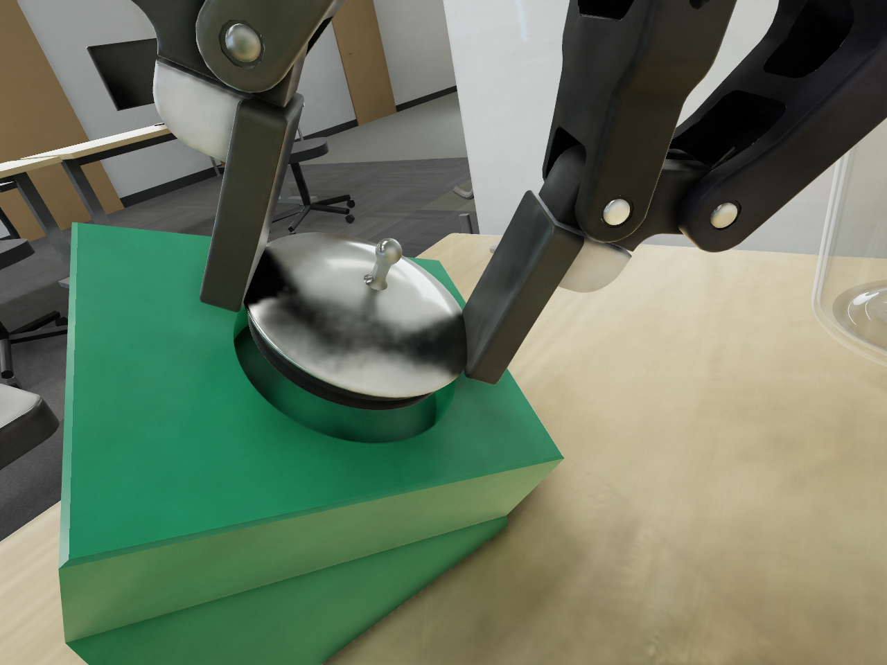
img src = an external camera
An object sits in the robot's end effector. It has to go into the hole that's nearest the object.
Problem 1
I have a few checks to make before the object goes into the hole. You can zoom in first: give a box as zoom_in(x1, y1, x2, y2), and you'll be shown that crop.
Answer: zoom_in(100, 60, 600, 560)
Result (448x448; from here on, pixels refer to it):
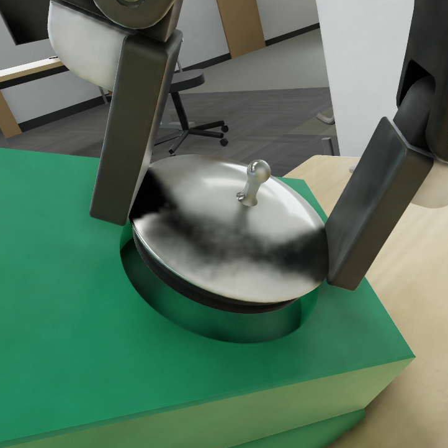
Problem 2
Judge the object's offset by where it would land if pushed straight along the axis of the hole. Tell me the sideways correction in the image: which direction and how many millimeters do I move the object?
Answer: Right, 1.4 mm
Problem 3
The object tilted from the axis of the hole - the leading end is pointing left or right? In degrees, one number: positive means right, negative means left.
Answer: 1
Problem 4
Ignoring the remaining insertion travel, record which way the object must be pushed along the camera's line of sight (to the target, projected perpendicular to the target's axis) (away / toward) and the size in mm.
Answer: Away, 3.4 mm
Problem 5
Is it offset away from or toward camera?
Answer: Toward
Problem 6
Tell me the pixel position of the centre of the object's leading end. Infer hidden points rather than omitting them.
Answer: (228, 241)
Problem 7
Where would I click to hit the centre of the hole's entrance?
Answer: (227, 257)
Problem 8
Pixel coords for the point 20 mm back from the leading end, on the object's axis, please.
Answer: (255, 178)
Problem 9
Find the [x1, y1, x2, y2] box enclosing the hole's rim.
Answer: [120, 192, 318, 342]
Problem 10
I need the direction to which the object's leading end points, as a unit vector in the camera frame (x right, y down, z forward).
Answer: [-0.41, 0.70, 0.58]
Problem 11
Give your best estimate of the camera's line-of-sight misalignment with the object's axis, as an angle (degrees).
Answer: 50°
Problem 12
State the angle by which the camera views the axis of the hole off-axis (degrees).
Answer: 48°
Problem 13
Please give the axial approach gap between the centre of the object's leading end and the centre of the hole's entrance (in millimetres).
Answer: 8.2 mm
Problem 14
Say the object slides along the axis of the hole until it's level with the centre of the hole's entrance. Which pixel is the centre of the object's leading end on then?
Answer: (219, 263)
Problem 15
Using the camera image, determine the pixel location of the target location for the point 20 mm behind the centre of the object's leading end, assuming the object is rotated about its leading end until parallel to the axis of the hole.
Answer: (256, 178)
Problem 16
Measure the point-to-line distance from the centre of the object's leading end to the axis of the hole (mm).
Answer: 3.6 mm
